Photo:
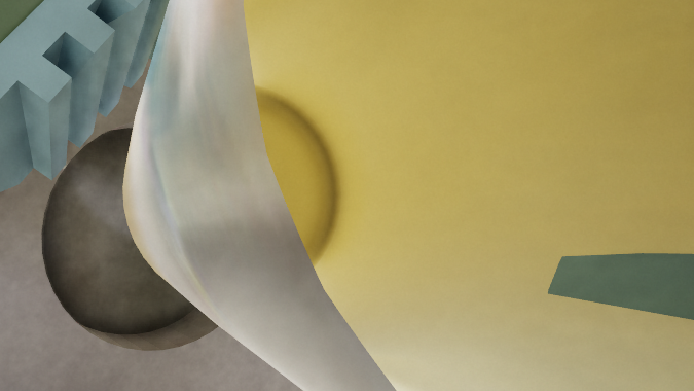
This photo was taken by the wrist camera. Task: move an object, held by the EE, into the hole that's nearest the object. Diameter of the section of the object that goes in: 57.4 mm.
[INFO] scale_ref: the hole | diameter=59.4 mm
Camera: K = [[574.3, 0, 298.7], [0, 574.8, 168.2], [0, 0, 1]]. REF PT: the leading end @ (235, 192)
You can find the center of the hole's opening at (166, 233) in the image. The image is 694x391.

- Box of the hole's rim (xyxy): [41, 119, 265, 350]
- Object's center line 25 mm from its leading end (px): (261, 185)
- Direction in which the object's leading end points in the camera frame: [-0.33, 0.10, 0.94]
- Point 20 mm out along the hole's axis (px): (197, 237)
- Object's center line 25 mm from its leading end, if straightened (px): (287, 190)
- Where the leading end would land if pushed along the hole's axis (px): (221, 192)
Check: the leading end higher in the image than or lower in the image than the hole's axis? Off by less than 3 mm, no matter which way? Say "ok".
Higher
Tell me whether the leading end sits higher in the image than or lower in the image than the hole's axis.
Higher
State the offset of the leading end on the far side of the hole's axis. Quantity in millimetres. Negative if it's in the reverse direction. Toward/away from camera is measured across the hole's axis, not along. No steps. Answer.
15.4
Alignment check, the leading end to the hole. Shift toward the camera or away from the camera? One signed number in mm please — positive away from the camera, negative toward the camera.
-15.4
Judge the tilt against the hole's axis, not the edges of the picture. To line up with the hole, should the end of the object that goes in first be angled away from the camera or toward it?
toward
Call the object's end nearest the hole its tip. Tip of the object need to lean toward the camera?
Yes
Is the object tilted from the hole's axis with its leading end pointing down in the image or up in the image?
Down
